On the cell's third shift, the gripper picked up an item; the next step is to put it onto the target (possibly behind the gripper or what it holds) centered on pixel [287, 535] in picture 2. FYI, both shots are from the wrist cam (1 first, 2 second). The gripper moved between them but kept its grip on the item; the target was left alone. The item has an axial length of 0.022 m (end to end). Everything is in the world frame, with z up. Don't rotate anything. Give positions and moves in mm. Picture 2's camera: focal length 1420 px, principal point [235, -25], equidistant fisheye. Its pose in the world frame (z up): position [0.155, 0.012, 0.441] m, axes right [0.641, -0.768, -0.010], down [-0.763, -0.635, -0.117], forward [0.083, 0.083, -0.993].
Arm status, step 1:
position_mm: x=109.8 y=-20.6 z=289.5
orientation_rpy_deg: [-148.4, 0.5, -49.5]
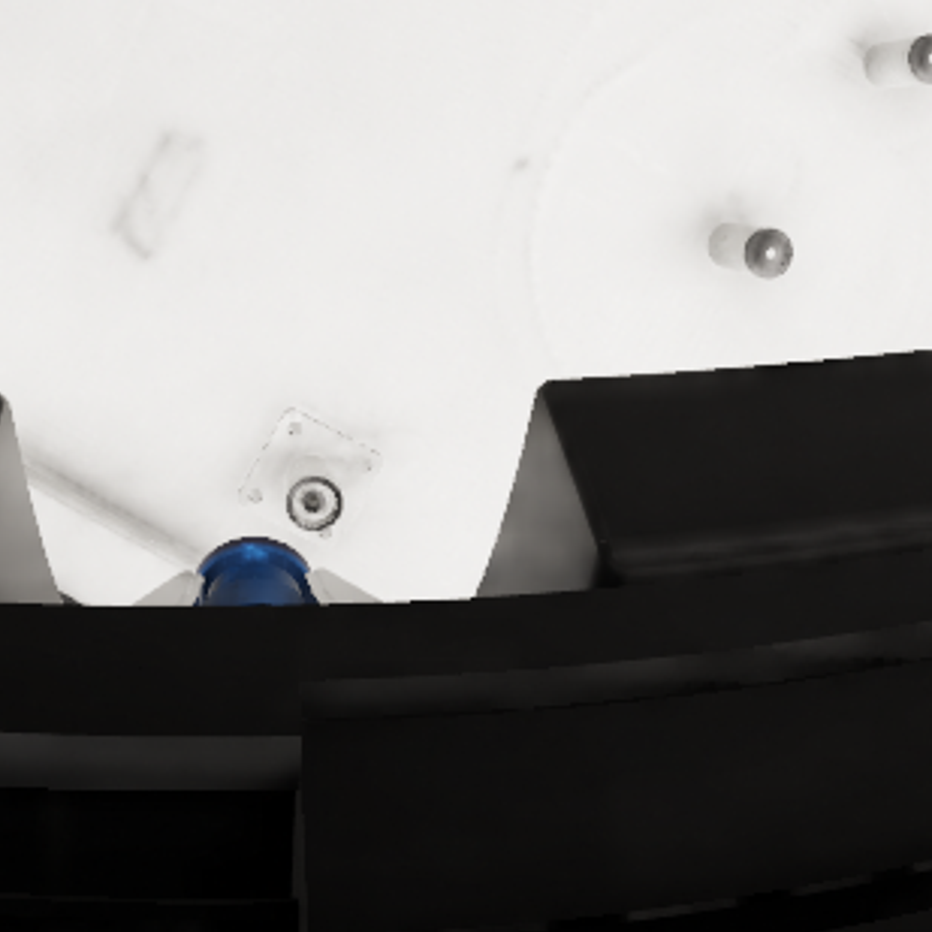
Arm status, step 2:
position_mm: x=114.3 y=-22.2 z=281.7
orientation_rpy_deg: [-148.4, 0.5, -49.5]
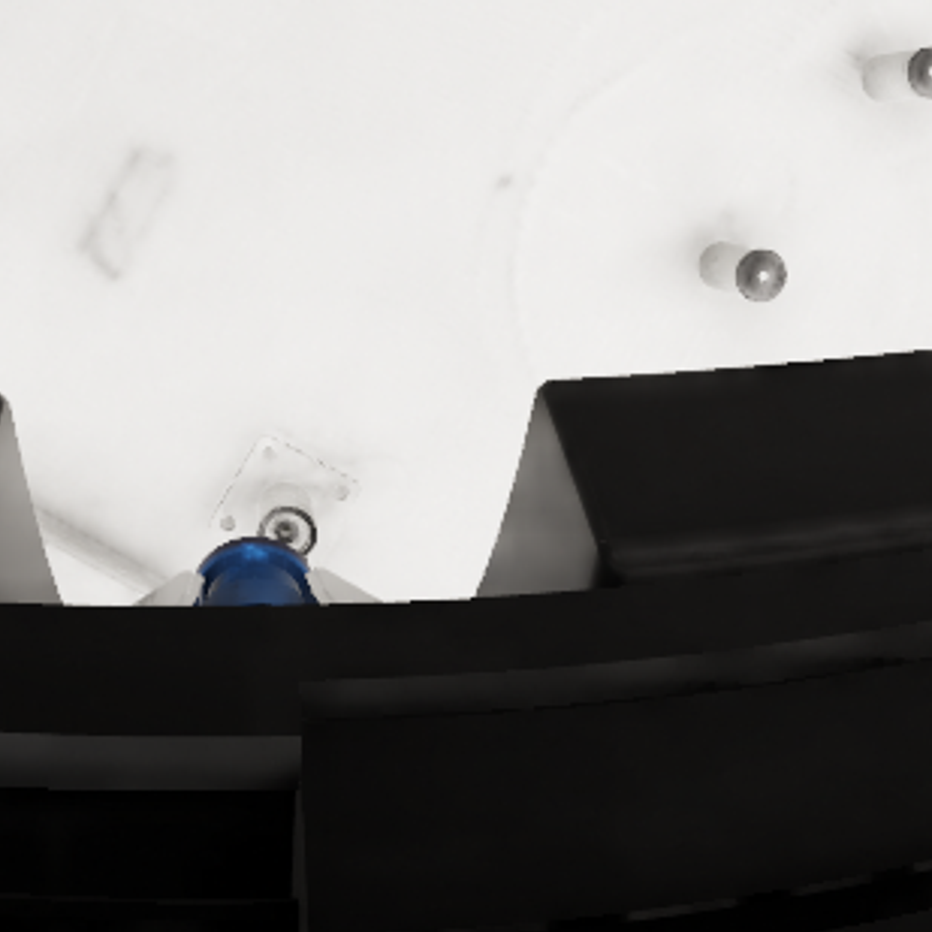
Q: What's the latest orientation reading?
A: [-148.4, 0.5, -49.5]

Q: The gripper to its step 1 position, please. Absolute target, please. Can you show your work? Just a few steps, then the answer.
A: Now at x=114.3 y=-22.2 z=281.7
Move by x=-4.5 y=1.6 z=7.8
x: 114.3 - 4.5 = 109.8
y: -22.2 + 1.6 = -20.6
z: 281.7 + 7.8 = 289.5
So: x=109.8 y=-20.6 z=289.5

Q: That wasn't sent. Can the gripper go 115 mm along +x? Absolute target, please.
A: x=229.3 y=-22.2 z=281.7
